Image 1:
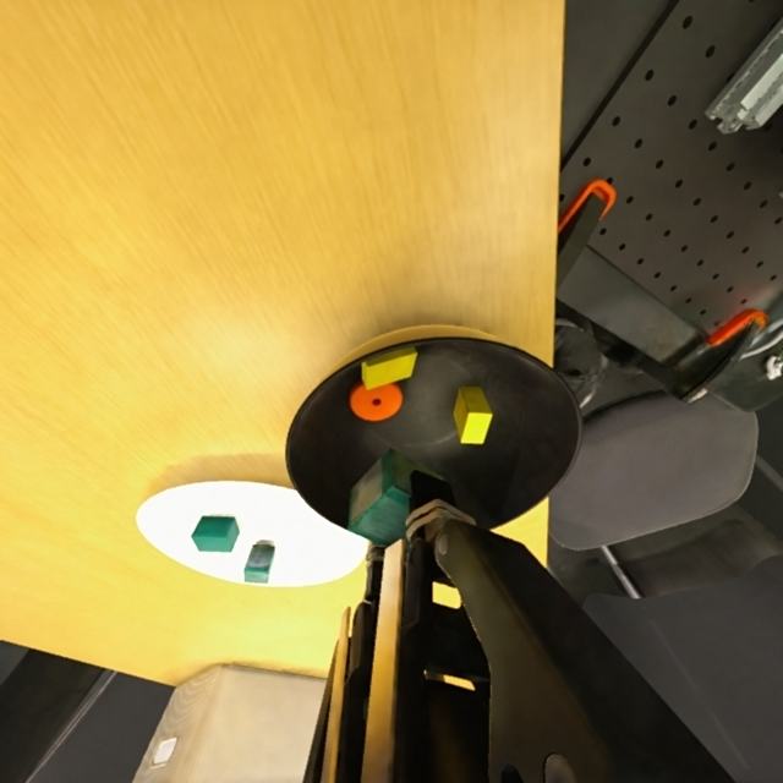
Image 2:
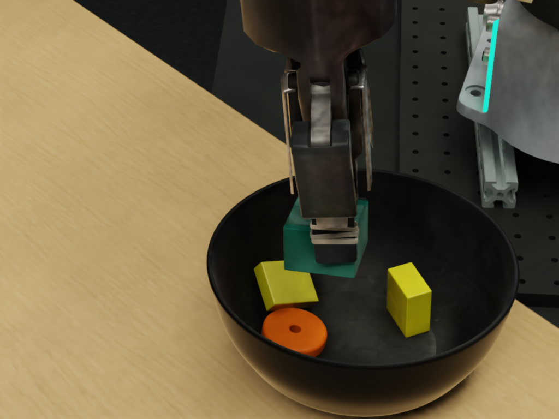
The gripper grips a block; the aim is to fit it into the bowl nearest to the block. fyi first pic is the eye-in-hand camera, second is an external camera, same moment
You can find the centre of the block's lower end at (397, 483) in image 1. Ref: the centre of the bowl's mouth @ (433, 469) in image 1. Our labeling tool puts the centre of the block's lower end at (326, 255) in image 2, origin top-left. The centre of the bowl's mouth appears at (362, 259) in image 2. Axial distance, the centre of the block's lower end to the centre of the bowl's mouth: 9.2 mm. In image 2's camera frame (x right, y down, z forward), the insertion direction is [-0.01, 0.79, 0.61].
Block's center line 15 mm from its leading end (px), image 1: (399, 504)
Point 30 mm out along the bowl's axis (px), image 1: (442, 516)
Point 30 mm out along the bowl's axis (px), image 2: (365, 216)
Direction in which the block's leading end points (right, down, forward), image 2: [0.02, 0.86, 0.52]
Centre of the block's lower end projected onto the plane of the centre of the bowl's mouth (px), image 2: (325, 268)
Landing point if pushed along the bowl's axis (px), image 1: (396, 470)
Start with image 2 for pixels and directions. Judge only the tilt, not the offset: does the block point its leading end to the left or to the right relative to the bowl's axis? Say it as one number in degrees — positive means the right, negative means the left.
+2
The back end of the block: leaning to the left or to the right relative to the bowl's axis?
Left
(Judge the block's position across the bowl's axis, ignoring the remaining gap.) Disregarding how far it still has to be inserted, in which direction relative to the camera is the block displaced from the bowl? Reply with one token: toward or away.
toward
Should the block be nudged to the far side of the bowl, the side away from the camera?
Yes
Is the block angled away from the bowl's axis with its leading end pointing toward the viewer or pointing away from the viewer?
Toward
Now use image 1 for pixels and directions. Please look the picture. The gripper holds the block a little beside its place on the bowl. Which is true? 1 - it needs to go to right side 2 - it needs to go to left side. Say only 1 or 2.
1
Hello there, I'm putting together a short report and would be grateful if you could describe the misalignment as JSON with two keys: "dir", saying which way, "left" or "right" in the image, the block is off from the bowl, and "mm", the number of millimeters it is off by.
{"dir": "left", "mm": 22}
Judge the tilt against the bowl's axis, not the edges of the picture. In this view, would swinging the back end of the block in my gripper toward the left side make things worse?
No
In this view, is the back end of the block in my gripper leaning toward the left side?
No
